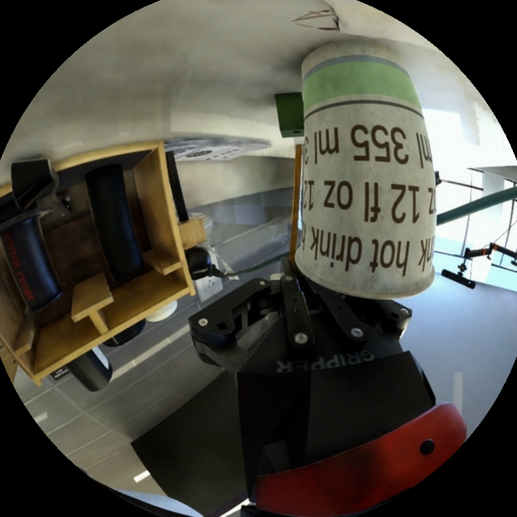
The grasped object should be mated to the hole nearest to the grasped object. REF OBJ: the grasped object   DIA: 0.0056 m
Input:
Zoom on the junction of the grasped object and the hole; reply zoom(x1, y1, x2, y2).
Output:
zoom(240, 100, 340, 200)
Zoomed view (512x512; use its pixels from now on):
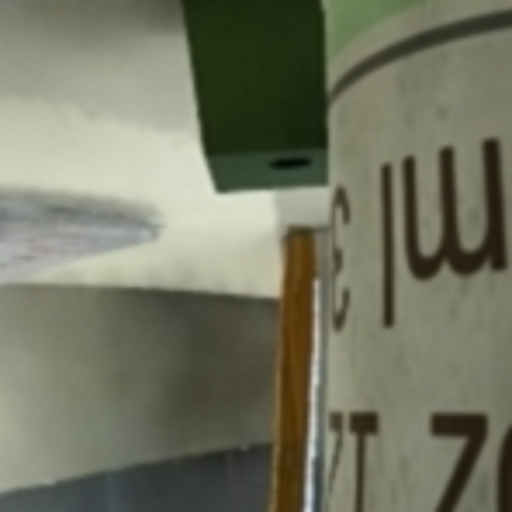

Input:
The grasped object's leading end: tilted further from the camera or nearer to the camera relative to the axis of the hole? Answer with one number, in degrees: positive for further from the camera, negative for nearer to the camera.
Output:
4
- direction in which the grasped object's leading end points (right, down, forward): [0.02, -0.93, -0.37]
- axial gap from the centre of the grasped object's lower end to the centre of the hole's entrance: 9.9 mm

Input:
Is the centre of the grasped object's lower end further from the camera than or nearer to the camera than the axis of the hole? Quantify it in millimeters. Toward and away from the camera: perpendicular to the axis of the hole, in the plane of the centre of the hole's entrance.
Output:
Can't tell exactly from this view: probably between 7.0 mm nearer and 3.0 mm further. A closer look or another angle would help.
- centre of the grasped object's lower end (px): (301, 225)
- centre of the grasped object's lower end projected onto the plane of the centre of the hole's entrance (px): (293, 164)
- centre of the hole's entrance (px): (290, 163)
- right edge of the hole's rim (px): (313, 162)
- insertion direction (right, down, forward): [-0.11, -0.91, -0.40]

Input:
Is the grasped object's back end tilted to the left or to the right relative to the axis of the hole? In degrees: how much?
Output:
7 degrees left

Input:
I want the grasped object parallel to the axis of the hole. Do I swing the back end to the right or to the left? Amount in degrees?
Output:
7 degrees right
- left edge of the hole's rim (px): (267, 165)
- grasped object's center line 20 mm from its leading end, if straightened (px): (314, 354)
